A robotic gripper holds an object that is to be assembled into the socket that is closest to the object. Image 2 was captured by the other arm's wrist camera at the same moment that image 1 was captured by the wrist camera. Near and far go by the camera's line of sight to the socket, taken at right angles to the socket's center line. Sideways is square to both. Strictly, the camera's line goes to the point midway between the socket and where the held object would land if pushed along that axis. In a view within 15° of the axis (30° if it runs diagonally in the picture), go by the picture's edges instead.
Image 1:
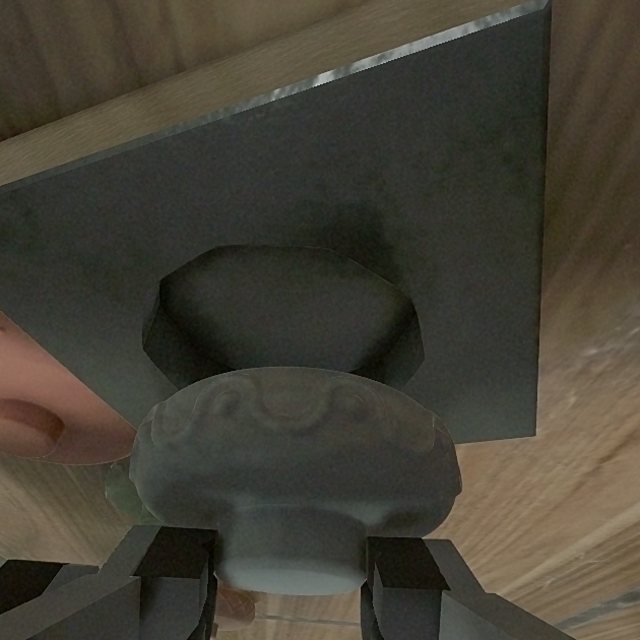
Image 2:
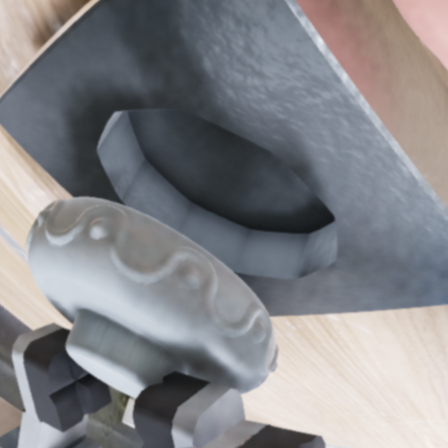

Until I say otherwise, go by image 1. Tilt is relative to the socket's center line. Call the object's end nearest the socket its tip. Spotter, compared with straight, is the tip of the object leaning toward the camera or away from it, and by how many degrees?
Toward the camera, 3.6°
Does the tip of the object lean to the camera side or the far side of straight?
It leans to the camera side, by 3.6°.
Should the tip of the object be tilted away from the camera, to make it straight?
Yes
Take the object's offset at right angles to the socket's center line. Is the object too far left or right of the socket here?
right
